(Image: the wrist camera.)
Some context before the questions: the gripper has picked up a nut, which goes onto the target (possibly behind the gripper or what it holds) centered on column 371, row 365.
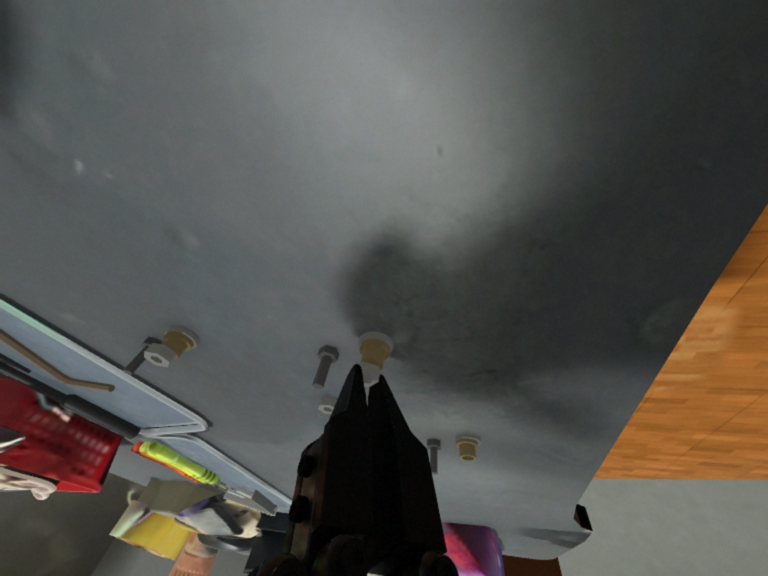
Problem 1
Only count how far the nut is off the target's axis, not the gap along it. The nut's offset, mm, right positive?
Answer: -1.5 mm
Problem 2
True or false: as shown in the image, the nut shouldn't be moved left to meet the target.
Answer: True
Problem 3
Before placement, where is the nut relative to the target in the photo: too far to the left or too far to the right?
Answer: It's too far to the left.
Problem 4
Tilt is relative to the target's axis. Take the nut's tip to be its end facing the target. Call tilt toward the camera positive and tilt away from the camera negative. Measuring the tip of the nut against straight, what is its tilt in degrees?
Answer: +6°
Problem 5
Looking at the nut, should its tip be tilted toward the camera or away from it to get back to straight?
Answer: away
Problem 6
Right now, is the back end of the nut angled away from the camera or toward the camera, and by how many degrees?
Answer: Away from the camera, 6 degrees
